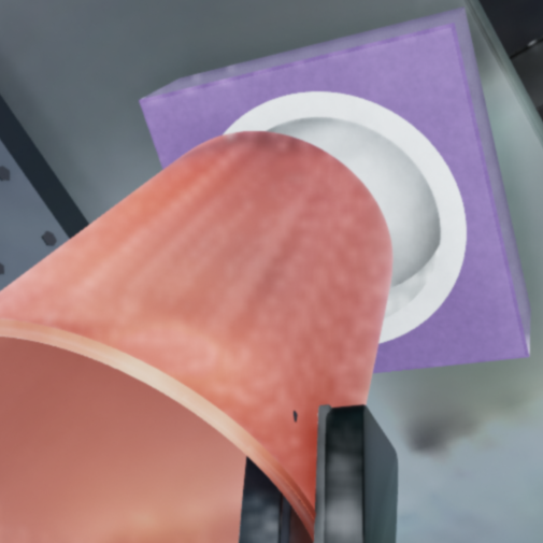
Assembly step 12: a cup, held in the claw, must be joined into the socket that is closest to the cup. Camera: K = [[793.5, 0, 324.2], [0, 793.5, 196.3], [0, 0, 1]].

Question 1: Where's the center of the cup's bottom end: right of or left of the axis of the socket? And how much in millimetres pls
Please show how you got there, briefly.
Leading end at (278, 234), socket at (326, 227)
Gap along the axis ≈ 28.9 mm
Pushed straight in, it lands at (310, 191)
Its miss has a component of 16.0 px left
Scale that way ≈ 3.57 px/mm
Offset = 16.0 / 3.57 = 4.5 mm
Answer: Left, 4.5 mm
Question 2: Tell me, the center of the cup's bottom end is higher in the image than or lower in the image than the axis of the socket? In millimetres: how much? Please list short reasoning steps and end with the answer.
Leading end at (278, 234), socket at (326, 227)
Gap along the axis ≈ 28.9 mm
Pushed straight in, it lands at (310, 191)
Its miss has a component of 33.7 px up in the image
Scale that way ≈ 3.4 px/mm
Offset = 33.7 / 3.4 = 9.9 mm
Answer: Higher, 9.9 mm
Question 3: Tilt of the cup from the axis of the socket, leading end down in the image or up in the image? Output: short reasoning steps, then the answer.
Leading end at (278, 234)
50 mm back along its center line: (185, 380)
If it were straight, that would be at (196, 343)
The difference has a component of 42.3 px down in the image
At about 4.65 px/mm, that's 42.3 / 4.65 = 9.1 mm
Its back end leans asin(9.1 / 50) = 10° that way, so its leading end points up in the image
Answer: Up
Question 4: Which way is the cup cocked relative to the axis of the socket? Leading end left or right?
Right
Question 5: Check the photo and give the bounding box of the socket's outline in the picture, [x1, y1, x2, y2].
[220, 117, 440, 326]
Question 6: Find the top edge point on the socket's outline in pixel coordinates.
(326, 117)
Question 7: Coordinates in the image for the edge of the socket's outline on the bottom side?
(326, 326)
